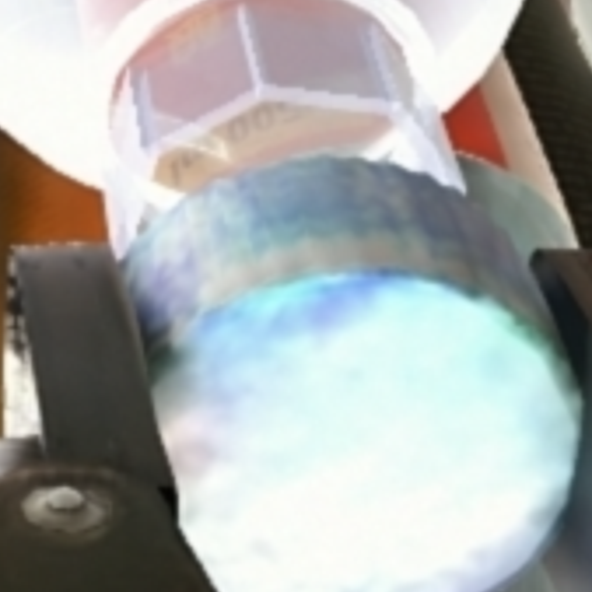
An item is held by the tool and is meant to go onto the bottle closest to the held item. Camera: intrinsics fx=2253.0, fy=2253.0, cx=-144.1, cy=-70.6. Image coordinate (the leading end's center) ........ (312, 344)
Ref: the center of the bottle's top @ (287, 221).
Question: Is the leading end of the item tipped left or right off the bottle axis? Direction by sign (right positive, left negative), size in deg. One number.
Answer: -1

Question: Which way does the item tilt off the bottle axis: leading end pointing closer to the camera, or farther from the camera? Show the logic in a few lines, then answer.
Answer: If it were straight, the item would be seen about 45° from end-on
It's seen about 37° from end-on
Its rear end leans 45 - 37 = 8° closer to the camera, so its leading end points farther from the camera
=> farther

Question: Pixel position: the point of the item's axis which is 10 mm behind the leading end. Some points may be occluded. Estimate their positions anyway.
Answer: (336, 430)

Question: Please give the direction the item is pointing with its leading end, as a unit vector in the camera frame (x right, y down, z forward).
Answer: [0.01, -0.43, 0.90]

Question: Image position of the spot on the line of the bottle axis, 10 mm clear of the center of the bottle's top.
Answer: (308, 309)

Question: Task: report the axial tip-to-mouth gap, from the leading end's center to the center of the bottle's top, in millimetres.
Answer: 13.8 mm

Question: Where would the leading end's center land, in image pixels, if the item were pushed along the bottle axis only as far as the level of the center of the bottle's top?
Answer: (283, 221)

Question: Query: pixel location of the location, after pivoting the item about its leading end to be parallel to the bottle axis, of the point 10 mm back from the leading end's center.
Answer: (336, 445)
